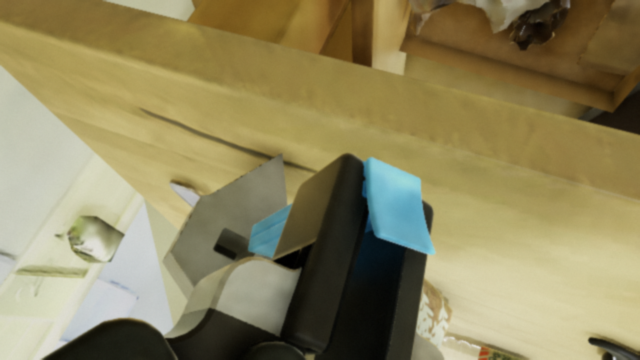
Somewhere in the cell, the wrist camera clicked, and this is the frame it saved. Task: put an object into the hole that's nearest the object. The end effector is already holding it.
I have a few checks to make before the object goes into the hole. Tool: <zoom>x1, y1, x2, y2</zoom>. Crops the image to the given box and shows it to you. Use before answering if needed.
<zoom>180, 180, 310, 310</zoom>
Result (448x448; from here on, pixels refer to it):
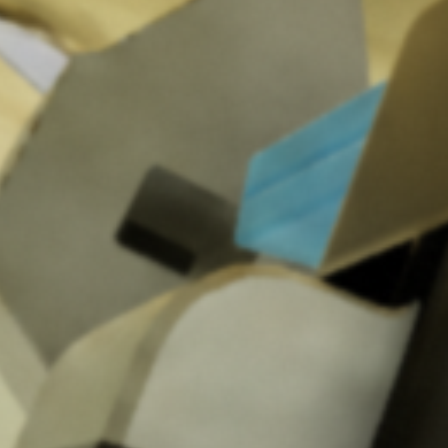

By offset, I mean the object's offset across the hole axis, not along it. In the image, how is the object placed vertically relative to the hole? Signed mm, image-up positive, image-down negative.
-1 mm

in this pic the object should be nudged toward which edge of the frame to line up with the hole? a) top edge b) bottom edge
a

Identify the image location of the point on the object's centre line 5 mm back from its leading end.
(334, 208)

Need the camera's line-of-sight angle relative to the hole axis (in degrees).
14

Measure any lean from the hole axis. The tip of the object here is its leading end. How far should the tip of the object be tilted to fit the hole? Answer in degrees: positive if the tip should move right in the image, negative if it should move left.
+9°

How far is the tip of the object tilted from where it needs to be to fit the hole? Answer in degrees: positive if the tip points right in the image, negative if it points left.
-9°

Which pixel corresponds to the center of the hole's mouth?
(194, 231)

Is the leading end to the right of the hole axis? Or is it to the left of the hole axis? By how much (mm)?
5 mm right

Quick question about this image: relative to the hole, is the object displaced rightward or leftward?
It's displaced rightward.

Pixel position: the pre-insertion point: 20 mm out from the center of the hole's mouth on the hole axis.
(244, 207)

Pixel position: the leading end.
(308, 220)

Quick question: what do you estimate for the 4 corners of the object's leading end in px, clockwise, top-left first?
(247, 154), (382, 195), (368, 284), (229, 246)

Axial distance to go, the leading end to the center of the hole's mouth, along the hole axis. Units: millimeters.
Unclear from nearly end-on: probably 16 to 32 mm. A look from the side would settle it.

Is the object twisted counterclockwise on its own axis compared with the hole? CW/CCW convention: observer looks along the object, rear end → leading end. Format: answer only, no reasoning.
yes

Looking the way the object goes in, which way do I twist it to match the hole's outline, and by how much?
Clockwise, 12°
